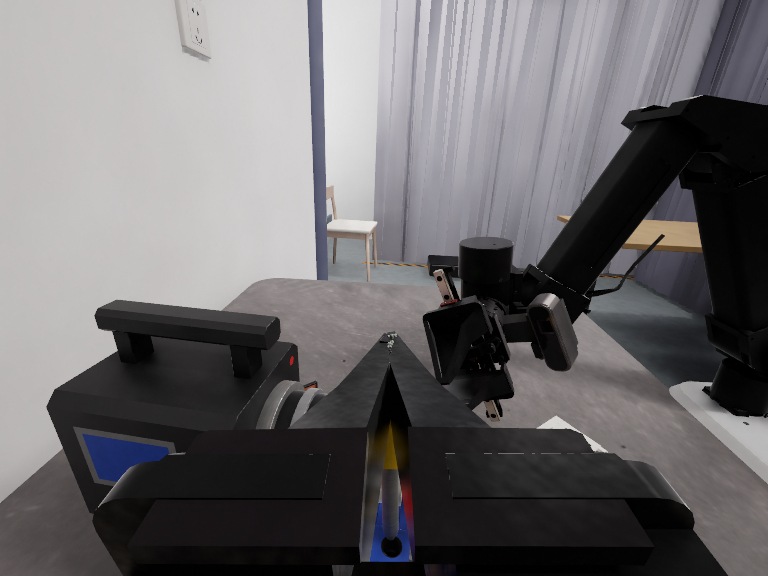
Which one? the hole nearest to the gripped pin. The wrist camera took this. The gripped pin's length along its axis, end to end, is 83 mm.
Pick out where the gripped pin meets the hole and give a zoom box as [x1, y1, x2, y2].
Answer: [350, 460, 460, 570]
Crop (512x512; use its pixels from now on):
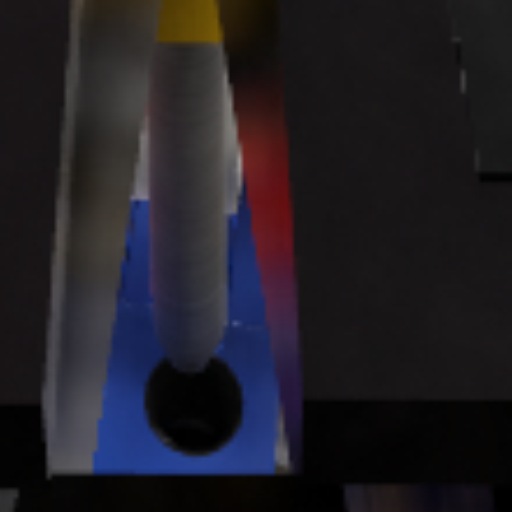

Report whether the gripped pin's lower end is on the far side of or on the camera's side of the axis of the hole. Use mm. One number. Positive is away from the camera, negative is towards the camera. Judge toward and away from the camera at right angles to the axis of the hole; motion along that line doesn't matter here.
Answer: +3.6

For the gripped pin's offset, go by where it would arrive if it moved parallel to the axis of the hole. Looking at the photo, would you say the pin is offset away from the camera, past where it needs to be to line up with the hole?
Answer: Yes

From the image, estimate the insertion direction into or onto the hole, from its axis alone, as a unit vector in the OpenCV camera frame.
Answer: [-0.04, 0.93, 0.37]

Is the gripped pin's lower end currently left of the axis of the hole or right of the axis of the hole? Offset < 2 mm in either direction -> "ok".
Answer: ok

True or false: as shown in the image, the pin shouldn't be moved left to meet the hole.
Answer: True

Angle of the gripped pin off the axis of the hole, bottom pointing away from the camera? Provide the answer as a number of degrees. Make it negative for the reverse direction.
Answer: +2

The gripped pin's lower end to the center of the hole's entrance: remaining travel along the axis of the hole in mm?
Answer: 1.2 mm

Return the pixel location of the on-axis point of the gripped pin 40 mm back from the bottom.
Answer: (185, 62)

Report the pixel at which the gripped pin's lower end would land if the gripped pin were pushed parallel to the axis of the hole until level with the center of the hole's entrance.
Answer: (189, 360)

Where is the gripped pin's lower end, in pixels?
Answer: (189, 351)

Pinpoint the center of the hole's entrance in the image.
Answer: (193, 401)

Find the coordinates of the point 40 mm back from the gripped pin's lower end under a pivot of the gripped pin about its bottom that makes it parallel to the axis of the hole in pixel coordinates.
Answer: (212, 47)

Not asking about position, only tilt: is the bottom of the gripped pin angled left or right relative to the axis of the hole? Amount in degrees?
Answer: Right, 3 degrees

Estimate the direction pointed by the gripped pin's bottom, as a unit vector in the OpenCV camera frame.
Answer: [0.02, 0.91, 0.41]

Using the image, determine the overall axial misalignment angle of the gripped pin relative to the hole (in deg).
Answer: 4 degrees
